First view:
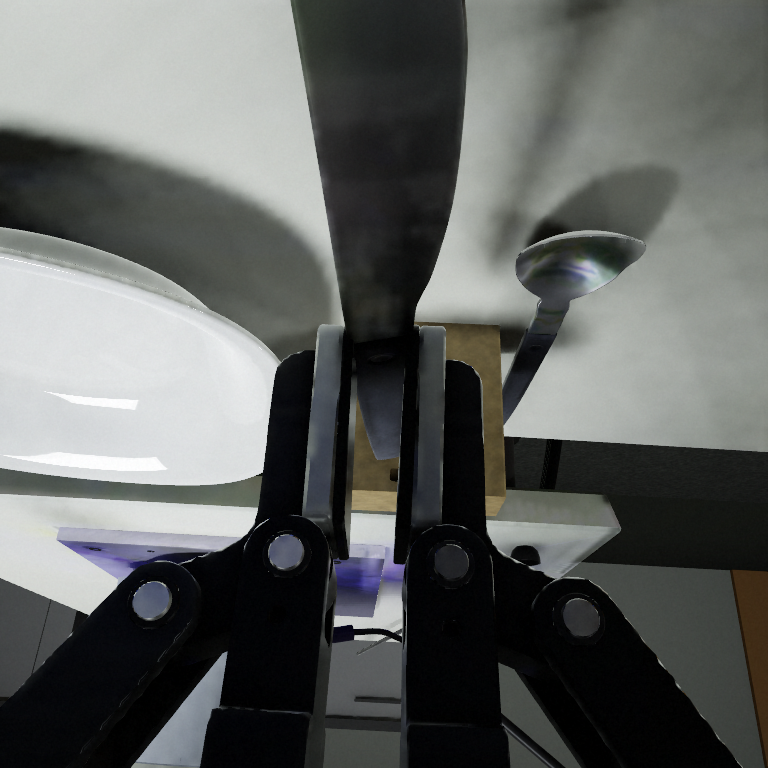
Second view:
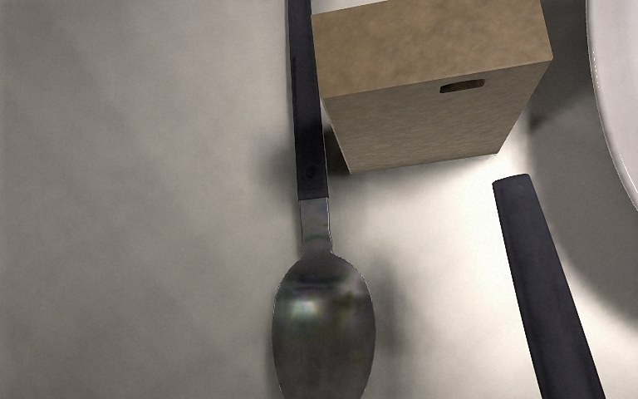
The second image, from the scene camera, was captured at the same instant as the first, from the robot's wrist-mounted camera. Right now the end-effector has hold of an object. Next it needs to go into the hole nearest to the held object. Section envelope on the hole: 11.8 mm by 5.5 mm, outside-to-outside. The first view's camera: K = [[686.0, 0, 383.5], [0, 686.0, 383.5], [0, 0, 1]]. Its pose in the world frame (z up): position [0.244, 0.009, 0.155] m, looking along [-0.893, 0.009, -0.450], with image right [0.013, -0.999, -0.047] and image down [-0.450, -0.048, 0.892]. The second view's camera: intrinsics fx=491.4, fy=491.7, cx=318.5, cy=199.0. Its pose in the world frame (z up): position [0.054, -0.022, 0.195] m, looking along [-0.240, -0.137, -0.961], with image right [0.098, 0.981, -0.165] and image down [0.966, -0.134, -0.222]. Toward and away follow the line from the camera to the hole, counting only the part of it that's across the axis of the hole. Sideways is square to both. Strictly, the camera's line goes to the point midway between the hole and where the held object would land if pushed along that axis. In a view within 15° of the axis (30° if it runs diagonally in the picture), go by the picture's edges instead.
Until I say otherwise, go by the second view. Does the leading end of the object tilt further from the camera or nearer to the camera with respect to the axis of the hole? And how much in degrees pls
Further, 10 degrees
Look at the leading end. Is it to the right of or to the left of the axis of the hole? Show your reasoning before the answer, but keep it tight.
Leading end at (509, 177), hole at (462, 85)
Gap along the axis ≈ 27.2 mm
Pushed straight in, it lands at (489, 78)
Its miss has a component of 28.3 px to the right
Scale that way ≈ 4.01 px/mm
Offset = 28.3 / 4.01 = 7.1 mm
Answer: Right
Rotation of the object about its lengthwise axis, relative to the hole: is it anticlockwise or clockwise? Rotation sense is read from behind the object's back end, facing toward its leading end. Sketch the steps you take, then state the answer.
Across its leading end, its midline runs from (490, 181) to (528, 172)
Matched to the hole, that would run from (490, 180) to (528, 174)
So it's rolled about 12° anticlockwise
Answer: Anticlockwise
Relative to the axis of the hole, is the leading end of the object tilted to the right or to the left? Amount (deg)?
Left, 4 degrees
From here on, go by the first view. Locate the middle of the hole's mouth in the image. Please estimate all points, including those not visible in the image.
(405, 475)
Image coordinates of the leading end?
(388, 454)
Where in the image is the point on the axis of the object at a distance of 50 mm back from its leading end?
(386, 420)
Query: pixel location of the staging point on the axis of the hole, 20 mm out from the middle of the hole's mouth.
(407, 457)
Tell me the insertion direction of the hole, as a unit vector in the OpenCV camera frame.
[-0.01, 0.45, 0.89]
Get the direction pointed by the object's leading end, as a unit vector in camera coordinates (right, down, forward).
[0.02, 0.28, 0.96]
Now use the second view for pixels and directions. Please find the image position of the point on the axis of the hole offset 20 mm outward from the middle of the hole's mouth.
(475, 156)
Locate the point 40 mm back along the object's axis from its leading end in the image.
(556, 341)
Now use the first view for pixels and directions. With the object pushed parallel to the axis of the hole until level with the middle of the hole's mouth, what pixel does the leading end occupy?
(387, 480)
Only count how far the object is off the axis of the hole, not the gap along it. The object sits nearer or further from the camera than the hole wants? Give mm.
Nearer, 2.3 mm.
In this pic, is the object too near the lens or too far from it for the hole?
Too near
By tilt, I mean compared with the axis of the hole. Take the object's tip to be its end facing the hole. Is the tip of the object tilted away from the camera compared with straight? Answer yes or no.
yes
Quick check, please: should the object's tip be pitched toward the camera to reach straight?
Yes
